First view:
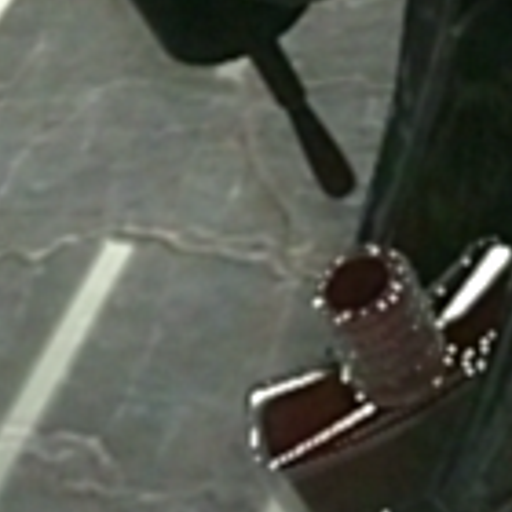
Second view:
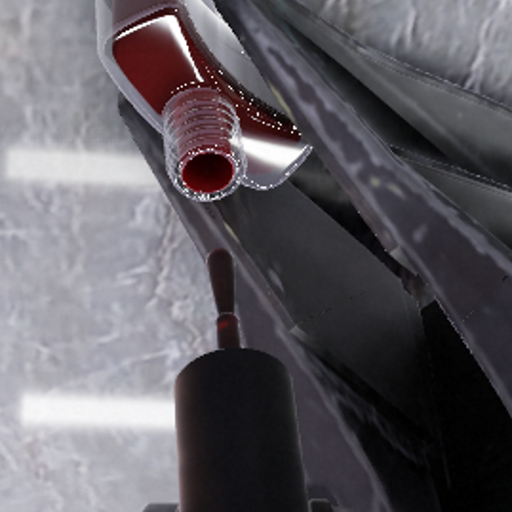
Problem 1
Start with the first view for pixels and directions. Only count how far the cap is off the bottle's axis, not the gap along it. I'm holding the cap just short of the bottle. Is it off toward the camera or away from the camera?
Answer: It's off toward the camera.
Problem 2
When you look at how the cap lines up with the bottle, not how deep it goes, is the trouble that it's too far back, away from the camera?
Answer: No
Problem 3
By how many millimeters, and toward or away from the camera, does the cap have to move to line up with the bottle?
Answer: 1 mm away from the camera.
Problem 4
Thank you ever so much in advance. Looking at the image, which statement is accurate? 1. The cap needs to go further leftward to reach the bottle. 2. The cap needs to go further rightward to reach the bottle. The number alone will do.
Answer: 1
